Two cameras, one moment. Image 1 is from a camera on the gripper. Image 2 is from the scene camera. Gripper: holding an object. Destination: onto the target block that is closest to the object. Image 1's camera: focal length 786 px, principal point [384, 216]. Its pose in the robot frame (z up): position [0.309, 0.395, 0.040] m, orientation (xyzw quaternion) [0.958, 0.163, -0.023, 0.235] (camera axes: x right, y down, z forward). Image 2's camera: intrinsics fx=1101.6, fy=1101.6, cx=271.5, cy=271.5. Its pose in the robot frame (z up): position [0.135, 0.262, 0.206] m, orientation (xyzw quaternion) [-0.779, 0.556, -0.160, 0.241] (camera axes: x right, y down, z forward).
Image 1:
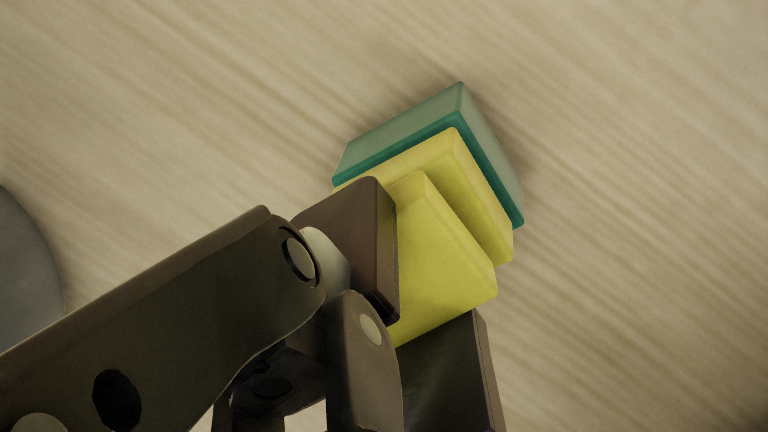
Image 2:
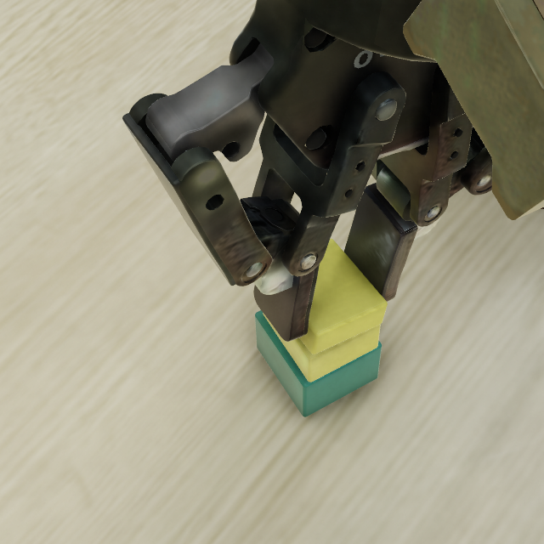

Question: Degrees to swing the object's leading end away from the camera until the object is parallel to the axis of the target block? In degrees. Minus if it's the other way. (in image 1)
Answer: 5.9
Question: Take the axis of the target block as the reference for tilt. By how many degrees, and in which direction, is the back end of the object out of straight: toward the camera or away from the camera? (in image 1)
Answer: 5.9°, away from the camera
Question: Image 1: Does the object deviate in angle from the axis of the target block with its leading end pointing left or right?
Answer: Left
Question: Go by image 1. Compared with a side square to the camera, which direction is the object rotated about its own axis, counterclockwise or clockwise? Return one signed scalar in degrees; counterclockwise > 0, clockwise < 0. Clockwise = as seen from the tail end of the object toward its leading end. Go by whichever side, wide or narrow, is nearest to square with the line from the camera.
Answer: 32.4
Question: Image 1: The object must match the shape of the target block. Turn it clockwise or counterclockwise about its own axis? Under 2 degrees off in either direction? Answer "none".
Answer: Clockwise
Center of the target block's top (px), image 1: [416, 240]
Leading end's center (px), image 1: [391, 253]
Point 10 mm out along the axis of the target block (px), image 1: [412, 264]
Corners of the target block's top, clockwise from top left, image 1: [317, 220], [451, 151], [516, 260], [385, 319]
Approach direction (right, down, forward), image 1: [0.12, -0.44, 0.89]
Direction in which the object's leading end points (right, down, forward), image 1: [-0.01, -0.55, 0.83]
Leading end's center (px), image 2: [320, 305]
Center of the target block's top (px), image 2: [320, 304]
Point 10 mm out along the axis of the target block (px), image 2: [321, 288]
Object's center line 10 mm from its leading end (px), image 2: [324, 285]
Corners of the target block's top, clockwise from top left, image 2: [260, 287], [331, 252], [382, 322], [309, 360]
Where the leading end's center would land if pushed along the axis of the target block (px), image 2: [319, 316]
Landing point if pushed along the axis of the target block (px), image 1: [395, 238]
